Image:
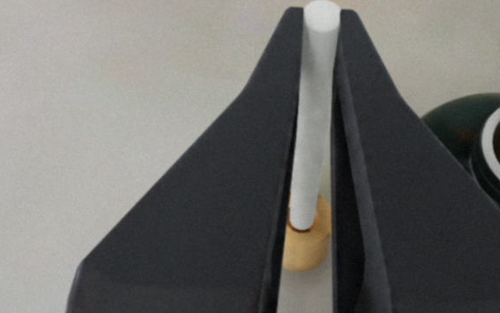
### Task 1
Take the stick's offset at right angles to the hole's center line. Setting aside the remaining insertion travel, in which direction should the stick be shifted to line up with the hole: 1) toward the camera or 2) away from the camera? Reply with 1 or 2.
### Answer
2
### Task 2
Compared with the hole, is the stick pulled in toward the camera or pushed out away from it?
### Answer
Pulled in
